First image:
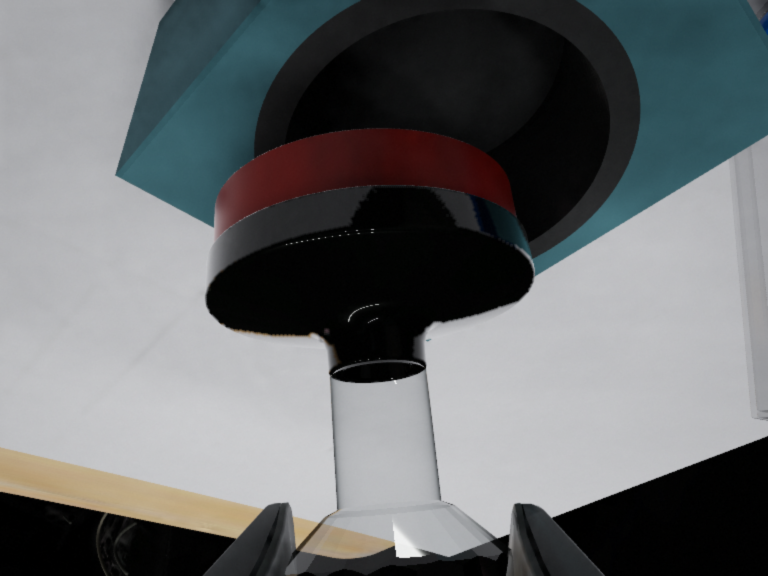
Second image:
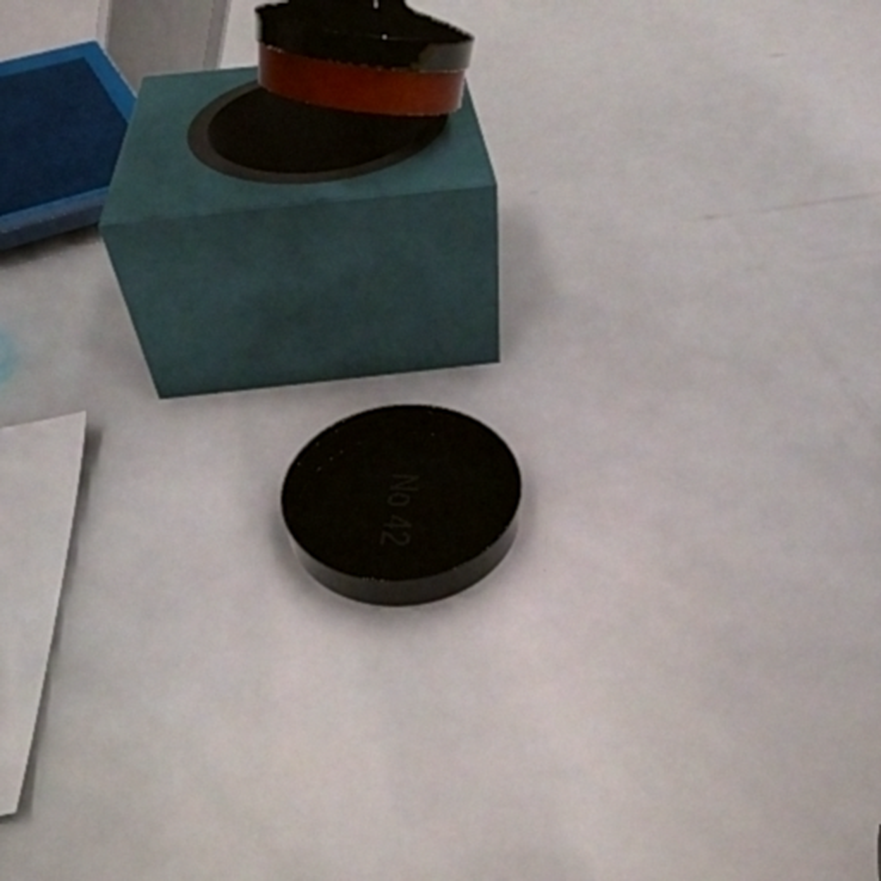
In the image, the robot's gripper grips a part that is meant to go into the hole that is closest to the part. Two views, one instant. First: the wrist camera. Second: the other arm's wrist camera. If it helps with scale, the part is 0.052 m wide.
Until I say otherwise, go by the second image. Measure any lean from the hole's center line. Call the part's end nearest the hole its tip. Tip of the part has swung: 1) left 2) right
1
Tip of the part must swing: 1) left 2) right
2
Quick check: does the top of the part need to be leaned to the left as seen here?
Yes.
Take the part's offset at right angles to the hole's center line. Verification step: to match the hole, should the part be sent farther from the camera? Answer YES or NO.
YES
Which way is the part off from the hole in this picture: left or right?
right
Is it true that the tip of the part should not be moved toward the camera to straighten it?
Yes
